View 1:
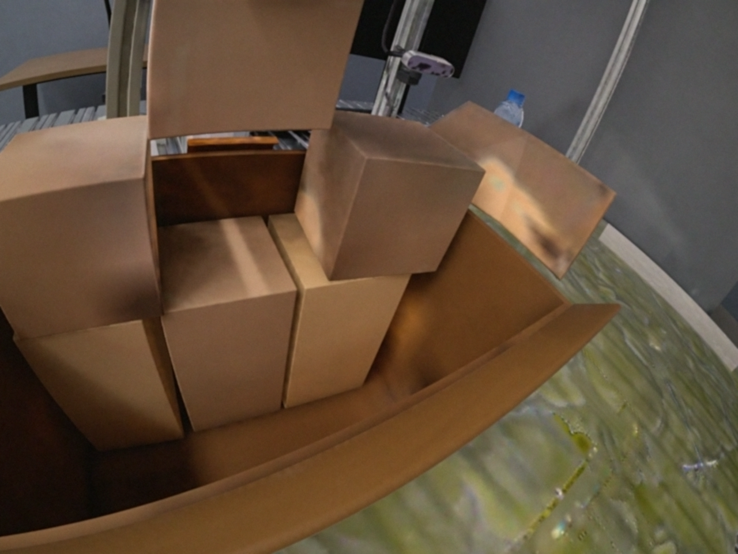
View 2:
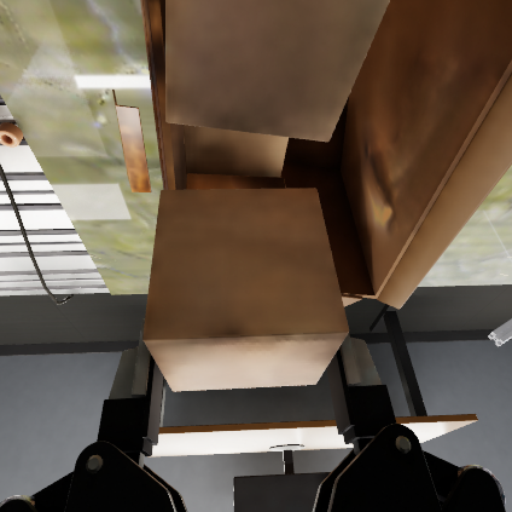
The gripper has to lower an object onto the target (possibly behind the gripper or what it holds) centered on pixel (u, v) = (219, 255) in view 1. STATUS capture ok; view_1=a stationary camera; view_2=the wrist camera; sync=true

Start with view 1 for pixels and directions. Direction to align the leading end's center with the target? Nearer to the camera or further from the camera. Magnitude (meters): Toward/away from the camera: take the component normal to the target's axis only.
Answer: 0.0001 m further

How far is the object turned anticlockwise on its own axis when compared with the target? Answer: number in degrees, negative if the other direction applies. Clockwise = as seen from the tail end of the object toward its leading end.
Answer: 3

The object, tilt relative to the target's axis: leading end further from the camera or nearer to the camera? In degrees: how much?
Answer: 1 degree further

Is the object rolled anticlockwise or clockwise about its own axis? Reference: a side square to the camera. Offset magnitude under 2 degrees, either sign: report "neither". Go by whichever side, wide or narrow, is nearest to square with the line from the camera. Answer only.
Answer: anticlockwise
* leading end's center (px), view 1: (225, 104)
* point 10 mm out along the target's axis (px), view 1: (219, 236)
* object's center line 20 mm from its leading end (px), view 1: (232, 47)
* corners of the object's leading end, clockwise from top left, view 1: (146, 89), (273, 85), (332, 131), (148, 141)
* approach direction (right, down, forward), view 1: [-0.25, 0.74, 0.62]
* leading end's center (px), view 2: (239, 233)
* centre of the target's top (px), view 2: (236, 136)
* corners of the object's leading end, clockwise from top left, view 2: (160, 188), (318, 187), (297, 266), (178, 269)
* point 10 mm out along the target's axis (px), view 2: (237, 148)
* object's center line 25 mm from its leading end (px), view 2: (242, 285)
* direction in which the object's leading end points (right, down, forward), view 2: [-0.06, -0.82, 0.57]
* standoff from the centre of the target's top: 0.0659 m
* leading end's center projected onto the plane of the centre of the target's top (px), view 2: (236, 136)
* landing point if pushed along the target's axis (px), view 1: (219, 255)
